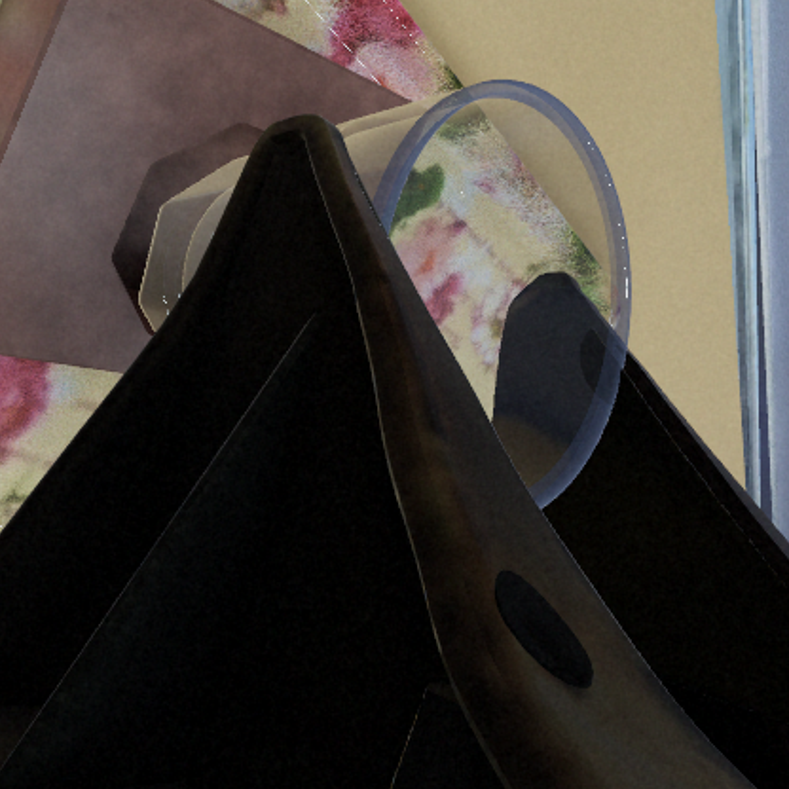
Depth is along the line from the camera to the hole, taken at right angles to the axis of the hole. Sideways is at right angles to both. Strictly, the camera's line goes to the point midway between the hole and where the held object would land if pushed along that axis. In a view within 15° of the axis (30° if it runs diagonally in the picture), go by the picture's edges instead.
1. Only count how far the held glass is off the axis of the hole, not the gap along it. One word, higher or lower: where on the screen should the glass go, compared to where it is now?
higher
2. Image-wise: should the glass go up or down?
Up
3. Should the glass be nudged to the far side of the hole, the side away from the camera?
Yes
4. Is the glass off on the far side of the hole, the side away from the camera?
No
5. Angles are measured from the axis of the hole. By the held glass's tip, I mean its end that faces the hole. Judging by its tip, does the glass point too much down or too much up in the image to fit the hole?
down
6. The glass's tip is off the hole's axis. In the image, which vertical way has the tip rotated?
Down
